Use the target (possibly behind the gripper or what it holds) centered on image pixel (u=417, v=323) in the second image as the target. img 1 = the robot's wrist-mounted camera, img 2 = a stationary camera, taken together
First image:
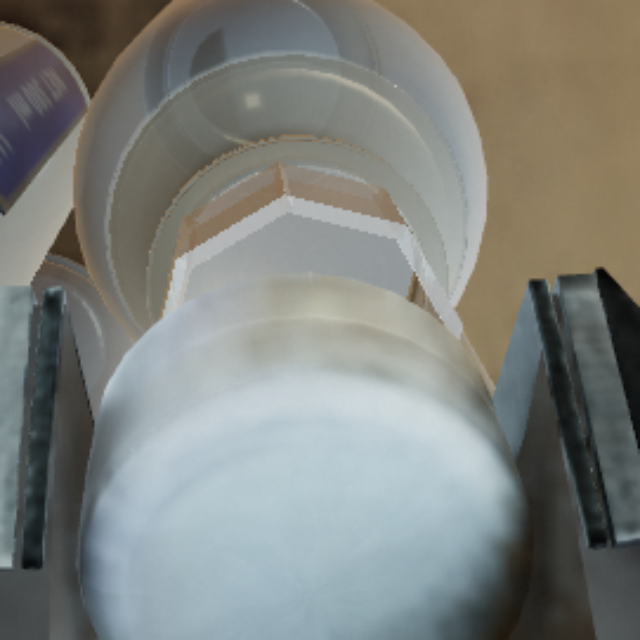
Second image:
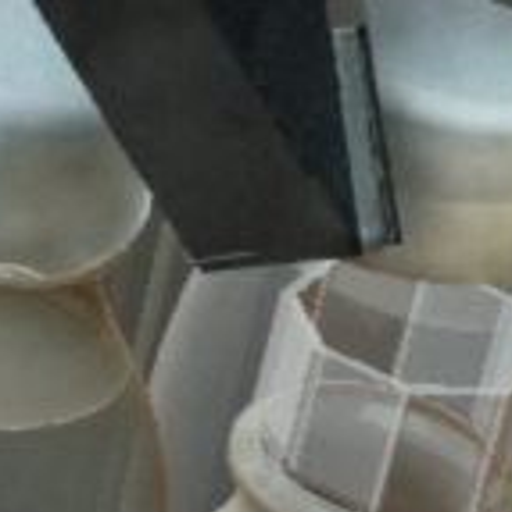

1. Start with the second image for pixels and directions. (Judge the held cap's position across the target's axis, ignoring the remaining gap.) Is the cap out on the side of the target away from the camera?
Yes
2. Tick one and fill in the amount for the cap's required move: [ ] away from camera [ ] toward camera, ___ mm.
Toward camera, 5 mm
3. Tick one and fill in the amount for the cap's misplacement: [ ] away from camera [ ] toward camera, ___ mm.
Away from camera, 5 mm
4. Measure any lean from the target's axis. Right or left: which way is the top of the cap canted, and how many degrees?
Left, 4 degrees
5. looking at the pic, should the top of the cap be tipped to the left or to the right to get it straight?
right
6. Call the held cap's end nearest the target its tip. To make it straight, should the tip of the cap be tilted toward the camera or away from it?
The tip should be tilted 5° away from the camera.
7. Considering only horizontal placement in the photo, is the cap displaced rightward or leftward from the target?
It's displaced leftward.
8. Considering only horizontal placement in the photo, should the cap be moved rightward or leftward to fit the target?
It should be moved rightward.
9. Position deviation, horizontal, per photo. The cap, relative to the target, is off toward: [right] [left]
Left
